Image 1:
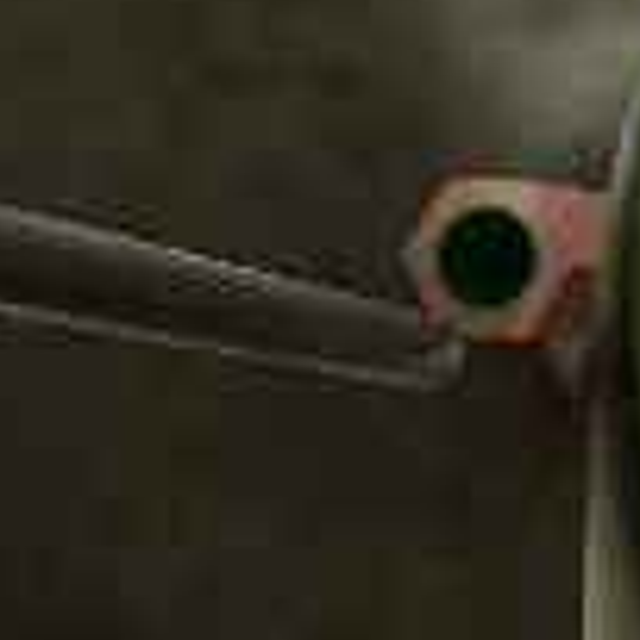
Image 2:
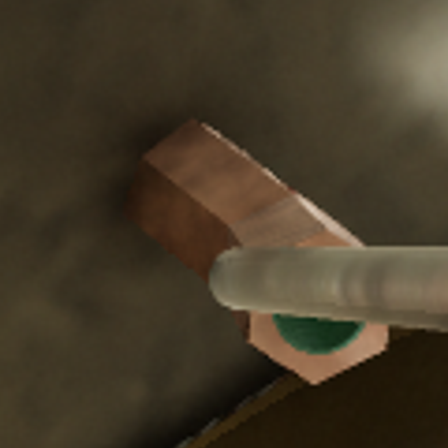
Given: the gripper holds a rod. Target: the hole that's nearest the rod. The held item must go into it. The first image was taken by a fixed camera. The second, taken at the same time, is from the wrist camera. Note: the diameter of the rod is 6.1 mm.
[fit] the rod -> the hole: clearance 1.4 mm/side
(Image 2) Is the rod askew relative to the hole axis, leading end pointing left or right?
Left
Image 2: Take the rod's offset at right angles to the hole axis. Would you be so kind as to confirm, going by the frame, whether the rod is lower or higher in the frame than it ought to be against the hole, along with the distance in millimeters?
Higher, 4 mm
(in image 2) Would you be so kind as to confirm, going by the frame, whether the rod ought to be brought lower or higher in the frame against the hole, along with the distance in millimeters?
Lower, 4 mm
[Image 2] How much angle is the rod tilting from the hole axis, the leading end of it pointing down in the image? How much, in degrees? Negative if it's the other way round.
7
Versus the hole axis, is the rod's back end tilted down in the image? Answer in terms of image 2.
No
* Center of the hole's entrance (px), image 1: [486, 258]
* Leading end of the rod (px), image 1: [438, 354]
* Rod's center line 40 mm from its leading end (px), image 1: [56, 271]
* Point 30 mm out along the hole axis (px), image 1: [282, 244]
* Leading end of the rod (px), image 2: [237, 278]
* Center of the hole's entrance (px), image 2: [320, 307]
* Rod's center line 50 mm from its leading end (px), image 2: [390, 286]
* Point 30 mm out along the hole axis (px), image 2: [360, 358]
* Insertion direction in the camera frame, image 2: [-0.31, -0.12, 0.94]
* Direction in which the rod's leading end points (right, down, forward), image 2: [-0.45, 0.00, 0.89]
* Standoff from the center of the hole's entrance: 2 mm
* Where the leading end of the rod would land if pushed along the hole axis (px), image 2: [235, 275]
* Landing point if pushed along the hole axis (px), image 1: [449, 353]
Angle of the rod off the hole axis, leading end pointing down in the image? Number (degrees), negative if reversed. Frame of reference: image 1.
9
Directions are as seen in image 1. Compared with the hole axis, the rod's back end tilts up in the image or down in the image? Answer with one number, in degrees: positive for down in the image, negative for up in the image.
-9
